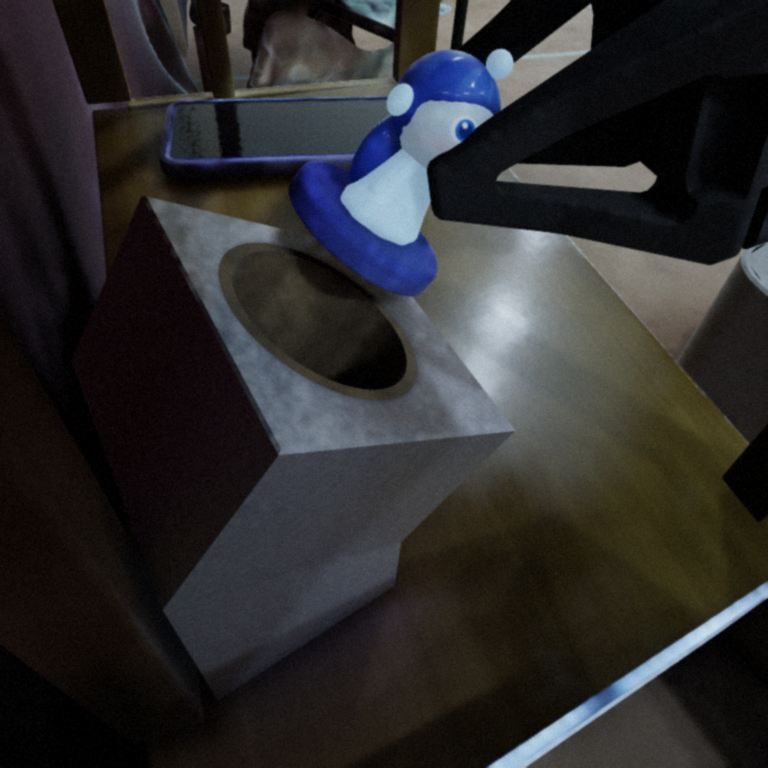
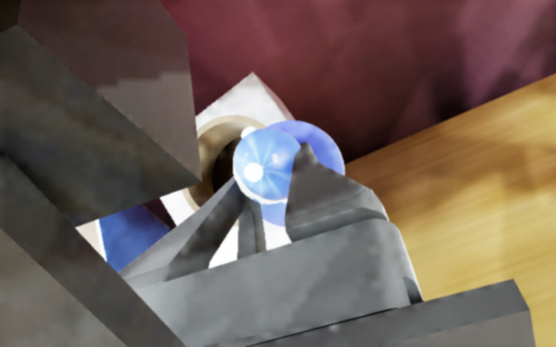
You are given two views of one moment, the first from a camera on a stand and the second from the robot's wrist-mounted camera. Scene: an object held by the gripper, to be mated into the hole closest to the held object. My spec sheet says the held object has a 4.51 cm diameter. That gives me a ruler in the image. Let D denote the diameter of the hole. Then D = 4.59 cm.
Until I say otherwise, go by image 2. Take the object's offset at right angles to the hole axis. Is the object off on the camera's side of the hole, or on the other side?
the camera's side

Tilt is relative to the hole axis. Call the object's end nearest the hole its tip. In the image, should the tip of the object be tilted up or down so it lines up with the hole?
down

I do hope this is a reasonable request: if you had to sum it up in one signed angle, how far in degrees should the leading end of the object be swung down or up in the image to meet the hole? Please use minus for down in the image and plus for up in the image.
-4°
